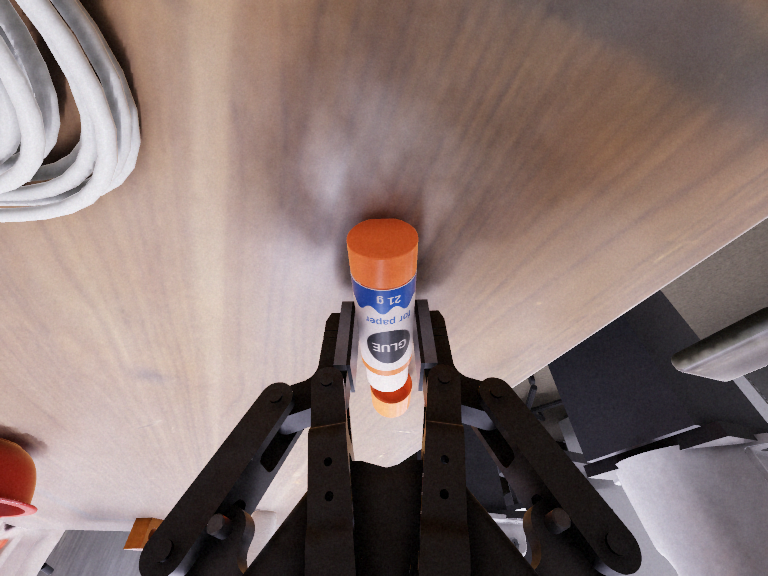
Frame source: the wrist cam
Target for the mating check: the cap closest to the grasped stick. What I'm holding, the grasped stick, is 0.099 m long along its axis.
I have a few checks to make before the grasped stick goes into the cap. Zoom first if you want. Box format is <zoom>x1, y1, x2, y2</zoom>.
<zoom>290, 230, 520, 460</zoom>
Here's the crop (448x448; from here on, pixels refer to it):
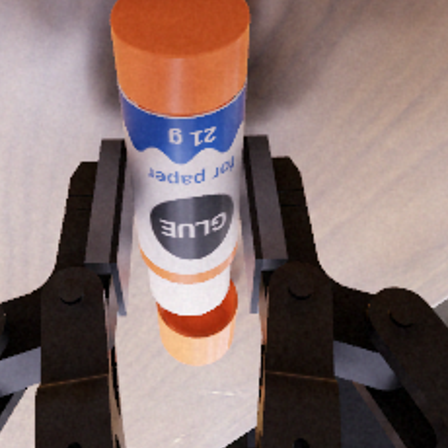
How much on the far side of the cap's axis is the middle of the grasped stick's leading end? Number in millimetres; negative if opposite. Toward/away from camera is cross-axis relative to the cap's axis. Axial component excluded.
-5
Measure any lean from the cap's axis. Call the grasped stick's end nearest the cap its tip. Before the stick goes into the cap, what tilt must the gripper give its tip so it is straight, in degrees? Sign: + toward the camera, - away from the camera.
-3°
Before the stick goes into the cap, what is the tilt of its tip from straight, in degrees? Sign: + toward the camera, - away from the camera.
+3°
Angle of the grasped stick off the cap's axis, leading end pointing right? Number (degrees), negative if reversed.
+1
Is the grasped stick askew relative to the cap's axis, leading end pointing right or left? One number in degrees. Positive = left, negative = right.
-1
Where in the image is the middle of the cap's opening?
(197, 298)
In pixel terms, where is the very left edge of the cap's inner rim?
(159, 298)
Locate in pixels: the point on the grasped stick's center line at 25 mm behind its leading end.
(187, 231)
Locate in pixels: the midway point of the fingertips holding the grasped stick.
(185, 180)
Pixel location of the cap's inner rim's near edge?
(197, 334)
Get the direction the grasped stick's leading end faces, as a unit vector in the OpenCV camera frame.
[0.03, 0.72, 0.69]
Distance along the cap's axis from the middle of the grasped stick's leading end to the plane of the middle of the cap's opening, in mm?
22 mm
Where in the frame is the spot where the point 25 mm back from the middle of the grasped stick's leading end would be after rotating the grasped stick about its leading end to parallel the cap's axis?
(189, 235)
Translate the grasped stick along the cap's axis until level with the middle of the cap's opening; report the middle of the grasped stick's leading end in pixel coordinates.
(190, 311)
